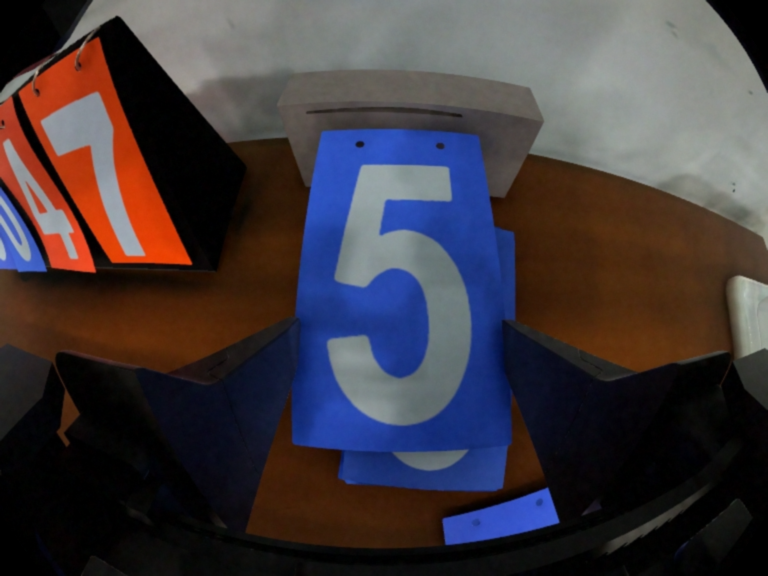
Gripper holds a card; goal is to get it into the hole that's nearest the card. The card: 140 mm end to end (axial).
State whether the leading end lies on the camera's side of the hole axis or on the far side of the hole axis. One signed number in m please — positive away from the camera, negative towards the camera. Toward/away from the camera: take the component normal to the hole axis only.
+0.003
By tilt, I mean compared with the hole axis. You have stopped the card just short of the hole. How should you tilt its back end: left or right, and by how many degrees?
Left, 3°
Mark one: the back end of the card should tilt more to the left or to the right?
left
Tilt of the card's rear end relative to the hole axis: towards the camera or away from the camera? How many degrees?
1 degree away
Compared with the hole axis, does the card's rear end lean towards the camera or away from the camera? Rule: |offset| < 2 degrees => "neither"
neither
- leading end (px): (399, 128)
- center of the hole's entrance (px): (383, 109)
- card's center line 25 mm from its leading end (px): (401, 165)
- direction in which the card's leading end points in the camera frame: [0.01, -0.95, 0.31]
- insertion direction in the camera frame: [0.06, -0.94, 0.33]
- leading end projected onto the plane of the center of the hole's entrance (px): (400, 114)
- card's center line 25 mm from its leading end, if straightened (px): (398, 164)
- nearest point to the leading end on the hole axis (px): (381, 123)
